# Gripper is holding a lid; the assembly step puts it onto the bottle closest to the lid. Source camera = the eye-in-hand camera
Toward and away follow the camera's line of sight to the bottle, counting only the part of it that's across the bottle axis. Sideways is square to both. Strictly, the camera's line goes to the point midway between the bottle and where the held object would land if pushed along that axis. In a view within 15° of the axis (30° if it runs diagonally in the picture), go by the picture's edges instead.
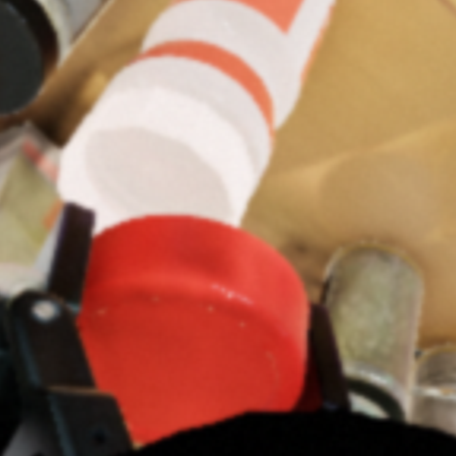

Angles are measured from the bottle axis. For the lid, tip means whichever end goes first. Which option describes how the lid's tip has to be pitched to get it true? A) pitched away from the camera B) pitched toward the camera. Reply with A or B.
B
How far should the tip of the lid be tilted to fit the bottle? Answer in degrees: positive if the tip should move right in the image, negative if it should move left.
+8.4°
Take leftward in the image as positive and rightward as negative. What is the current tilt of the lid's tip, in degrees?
8.4°
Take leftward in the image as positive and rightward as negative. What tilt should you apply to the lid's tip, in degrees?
-8.4°
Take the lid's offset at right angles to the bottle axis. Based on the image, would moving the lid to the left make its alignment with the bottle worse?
No
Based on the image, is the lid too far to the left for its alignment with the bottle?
No
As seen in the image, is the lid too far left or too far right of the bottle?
Too far right
